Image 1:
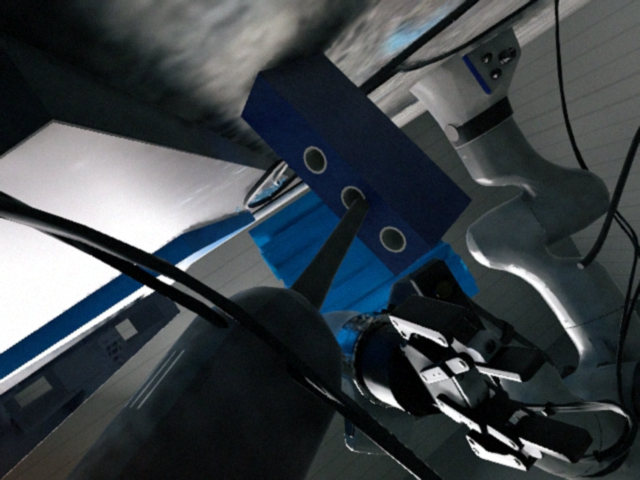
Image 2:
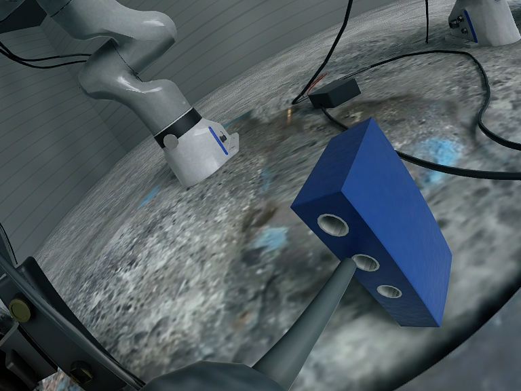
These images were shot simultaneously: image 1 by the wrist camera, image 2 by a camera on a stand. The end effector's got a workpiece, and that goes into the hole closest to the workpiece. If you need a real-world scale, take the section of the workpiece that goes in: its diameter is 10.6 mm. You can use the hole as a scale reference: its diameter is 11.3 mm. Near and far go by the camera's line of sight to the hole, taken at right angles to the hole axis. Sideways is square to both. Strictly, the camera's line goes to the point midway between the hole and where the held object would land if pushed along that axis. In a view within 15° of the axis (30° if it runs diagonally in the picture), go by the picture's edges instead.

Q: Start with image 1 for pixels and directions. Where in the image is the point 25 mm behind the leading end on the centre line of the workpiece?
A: (339, 241)
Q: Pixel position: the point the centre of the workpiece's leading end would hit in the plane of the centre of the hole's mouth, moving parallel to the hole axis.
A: (365, 201)
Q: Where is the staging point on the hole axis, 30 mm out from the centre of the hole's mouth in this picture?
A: (315, 228)
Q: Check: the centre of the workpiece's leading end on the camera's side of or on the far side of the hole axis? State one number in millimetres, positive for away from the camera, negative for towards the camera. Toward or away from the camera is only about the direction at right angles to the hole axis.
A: -5
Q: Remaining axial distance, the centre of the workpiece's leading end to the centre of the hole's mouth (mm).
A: 4 mm
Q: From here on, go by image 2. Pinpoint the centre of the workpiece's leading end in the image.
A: (348, 264)
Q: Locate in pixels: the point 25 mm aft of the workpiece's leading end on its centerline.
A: (323, 305)
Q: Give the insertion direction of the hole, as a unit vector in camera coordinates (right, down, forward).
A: [0.50, -0.68, 0.54]
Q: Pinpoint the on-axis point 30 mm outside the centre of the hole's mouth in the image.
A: (340, 323)
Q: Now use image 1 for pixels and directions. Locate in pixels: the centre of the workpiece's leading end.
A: (361, 204)
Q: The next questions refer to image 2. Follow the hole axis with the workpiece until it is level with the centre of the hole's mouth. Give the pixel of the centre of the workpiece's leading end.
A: (351, 257)
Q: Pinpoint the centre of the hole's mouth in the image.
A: (365, 263)
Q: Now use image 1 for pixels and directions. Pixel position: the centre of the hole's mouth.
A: (353, 199)
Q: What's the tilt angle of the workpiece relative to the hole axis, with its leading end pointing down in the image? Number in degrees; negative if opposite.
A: -14
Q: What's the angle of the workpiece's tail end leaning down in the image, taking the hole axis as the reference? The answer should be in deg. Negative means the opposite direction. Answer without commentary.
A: 14
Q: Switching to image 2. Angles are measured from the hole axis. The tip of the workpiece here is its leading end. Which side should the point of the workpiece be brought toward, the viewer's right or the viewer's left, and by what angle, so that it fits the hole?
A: The viewer's left, 6°
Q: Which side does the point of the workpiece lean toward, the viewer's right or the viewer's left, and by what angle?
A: The viewer's right, 6°
